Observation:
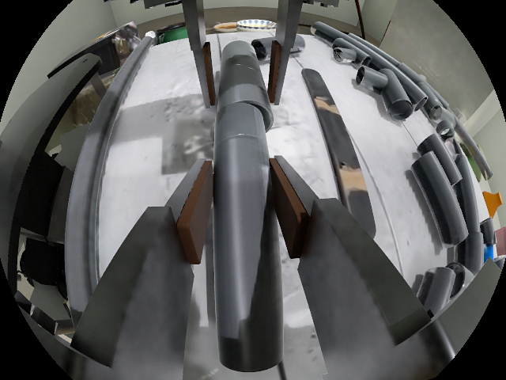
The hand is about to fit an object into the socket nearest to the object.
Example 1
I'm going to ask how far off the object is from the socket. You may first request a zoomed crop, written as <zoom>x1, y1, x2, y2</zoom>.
<zoom>150, 60, 420, 330</zoom>
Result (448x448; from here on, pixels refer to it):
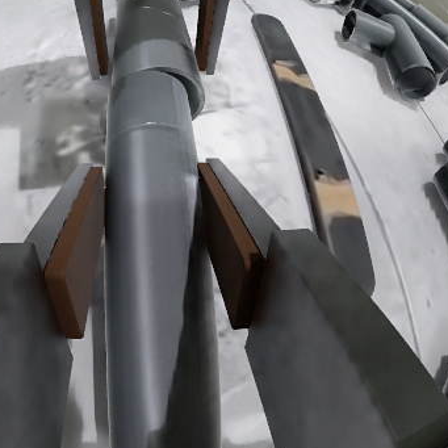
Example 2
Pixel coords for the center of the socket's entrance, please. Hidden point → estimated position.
(158, 102)
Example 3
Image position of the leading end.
(147, 100)
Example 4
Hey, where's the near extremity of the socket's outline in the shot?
(156, 70)
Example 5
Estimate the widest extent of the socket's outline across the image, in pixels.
83
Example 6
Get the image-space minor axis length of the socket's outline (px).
58
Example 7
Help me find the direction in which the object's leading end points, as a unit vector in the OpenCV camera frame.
[-0.06, -0.92, 0.38]
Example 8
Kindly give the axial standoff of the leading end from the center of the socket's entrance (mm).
1.3
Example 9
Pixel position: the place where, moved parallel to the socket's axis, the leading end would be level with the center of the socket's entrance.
(147, 97)
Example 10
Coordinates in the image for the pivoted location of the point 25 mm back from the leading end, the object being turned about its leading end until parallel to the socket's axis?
(152, 160)
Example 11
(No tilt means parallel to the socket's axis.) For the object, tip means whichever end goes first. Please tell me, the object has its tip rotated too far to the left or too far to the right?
Too far to the right.
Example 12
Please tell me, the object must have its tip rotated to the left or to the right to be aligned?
To the left.
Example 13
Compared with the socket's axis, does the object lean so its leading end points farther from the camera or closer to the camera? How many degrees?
1° closer
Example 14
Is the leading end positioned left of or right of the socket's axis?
Left
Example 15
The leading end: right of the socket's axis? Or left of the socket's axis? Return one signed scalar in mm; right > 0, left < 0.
-3.6
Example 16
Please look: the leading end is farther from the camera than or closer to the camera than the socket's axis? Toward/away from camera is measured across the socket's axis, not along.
Closer
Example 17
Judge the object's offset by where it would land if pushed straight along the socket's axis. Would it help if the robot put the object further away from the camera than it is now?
Yes
